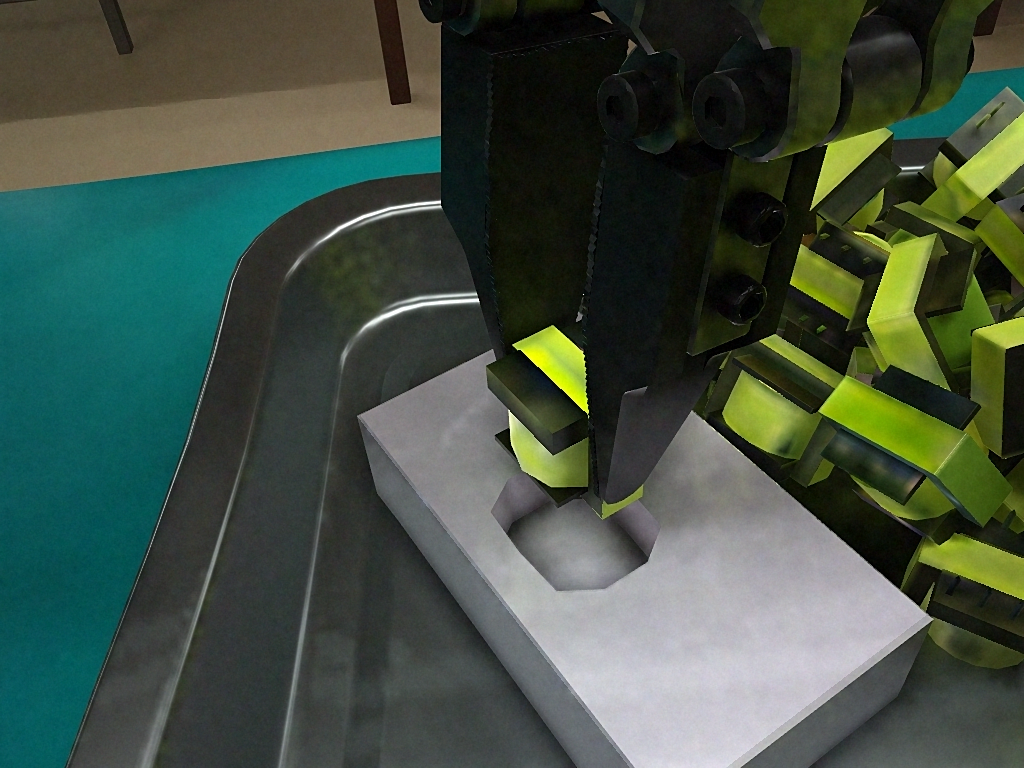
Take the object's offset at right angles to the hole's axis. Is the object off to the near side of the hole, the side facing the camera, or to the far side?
far
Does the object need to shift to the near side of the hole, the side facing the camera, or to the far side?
near
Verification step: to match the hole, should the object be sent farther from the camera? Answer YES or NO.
NO
